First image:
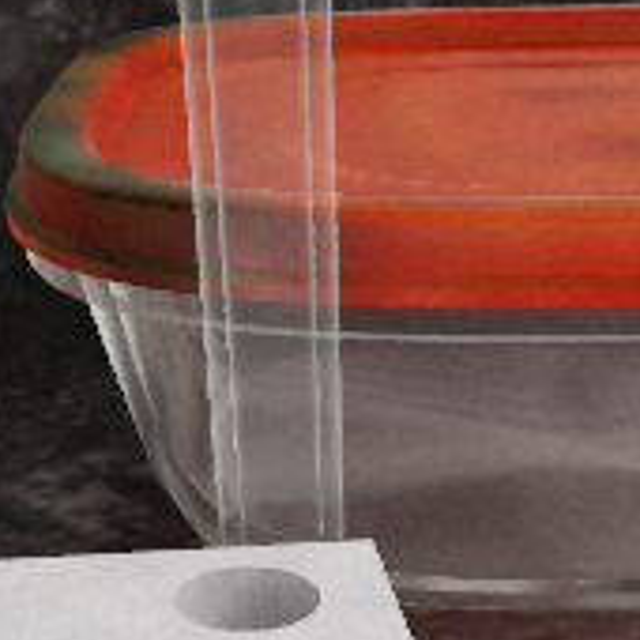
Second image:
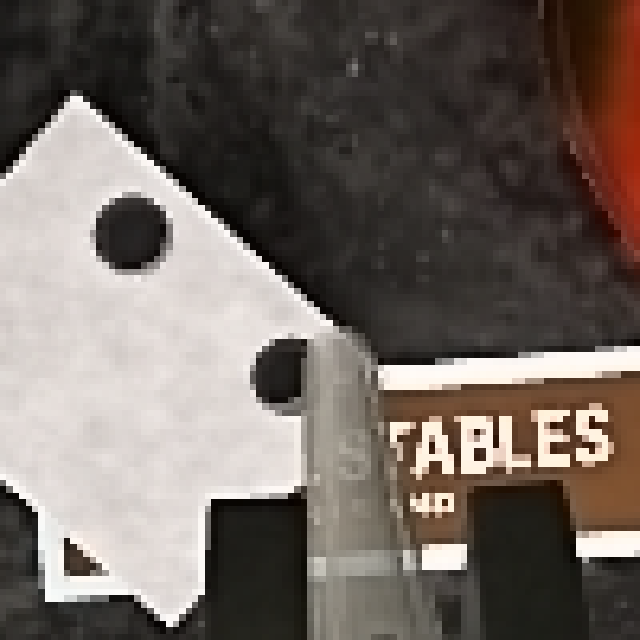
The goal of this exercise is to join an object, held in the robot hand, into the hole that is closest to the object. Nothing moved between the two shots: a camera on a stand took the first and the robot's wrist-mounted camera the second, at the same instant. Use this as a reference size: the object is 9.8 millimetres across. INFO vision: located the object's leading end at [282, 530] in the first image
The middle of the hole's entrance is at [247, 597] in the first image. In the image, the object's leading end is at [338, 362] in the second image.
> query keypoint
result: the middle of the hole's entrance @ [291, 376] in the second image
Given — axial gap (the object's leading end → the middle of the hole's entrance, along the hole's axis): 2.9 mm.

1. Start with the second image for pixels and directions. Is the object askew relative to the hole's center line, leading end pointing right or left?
right

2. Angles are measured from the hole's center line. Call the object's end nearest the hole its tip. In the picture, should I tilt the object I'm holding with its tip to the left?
Yes

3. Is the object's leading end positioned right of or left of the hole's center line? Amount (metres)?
0.006 m right

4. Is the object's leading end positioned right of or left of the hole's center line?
right

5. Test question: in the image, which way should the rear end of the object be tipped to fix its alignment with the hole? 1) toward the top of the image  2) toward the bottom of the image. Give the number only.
1

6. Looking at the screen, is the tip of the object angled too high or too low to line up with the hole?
Too high

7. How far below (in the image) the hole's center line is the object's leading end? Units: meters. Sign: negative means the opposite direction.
-0.002

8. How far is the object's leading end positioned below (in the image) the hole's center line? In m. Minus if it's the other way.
-0.002

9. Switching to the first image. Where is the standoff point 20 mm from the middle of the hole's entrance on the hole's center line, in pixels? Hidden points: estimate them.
[242, 343]

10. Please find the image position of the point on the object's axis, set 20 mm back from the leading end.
[269, 287]

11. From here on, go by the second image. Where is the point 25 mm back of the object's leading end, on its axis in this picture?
[341, 383]

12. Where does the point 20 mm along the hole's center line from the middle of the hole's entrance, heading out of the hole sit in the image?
[304, 388]

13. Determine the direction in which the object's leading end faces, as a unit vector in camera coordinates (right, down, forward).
[0.08, -0.20, 0.98]

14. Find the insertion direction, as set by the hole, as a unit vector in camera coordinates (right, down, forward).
[-0.02, -0.17, 0.98]

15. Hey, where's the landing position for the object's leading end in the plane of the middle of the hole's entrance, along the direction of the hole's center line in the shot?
[336, 361]

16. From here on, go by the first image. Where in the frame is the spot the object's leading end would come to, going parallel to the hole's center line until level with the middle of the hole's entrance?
[282, 563]

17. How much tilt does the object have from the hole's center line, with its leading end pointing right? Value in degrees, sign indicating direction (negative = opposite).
+2.3
